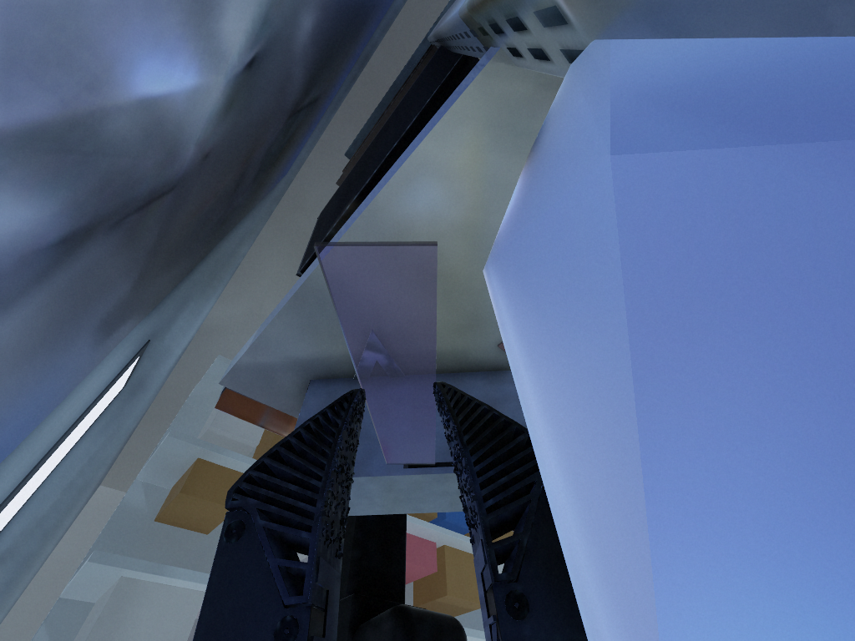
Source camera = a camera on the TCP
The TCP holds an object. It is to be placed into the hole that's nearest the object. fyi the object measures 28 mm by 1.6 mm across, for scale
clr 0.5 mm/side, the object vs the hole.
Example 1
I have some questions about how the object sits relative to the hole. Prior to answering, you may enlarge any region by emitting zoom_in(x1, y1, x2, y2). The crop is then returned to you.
zoom_in(300, 320, 480, 500)
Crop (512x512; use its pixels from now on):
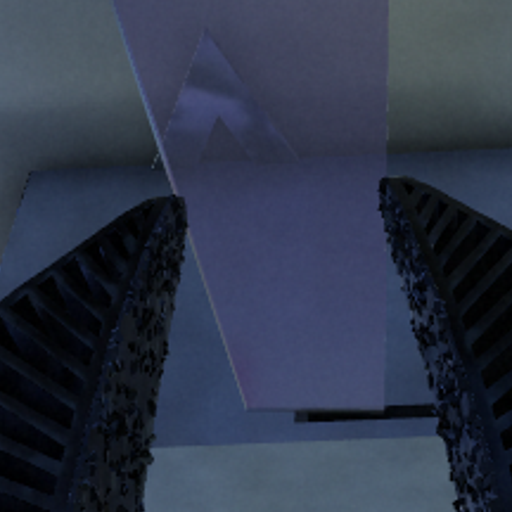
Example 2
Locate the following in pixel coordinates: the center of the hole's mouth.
x=376, y=412
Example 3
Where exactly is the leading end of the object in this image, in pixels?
x=315, y=408
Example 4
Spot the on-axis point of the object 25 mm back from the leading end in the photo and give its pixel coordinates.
x=308, y=366
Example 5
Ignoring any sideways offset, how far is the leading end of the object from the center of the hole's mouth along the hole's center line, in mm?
3 mm
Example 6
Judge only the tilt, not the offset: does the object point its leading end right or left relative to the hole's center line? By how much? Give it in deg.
1 degree left
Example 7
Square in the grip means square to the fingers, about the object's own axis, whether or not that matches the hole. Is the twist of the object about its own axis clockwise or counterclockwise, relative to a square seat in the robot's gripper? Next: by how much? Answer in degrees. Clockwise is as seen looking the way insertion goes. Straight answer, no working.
6 degrees clockwise
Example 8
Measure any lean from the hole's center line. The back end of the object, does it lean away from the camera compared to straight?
No
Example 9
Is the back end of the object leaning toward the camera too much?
Yes
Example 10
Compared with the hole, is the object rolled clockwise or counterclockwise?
clockwise
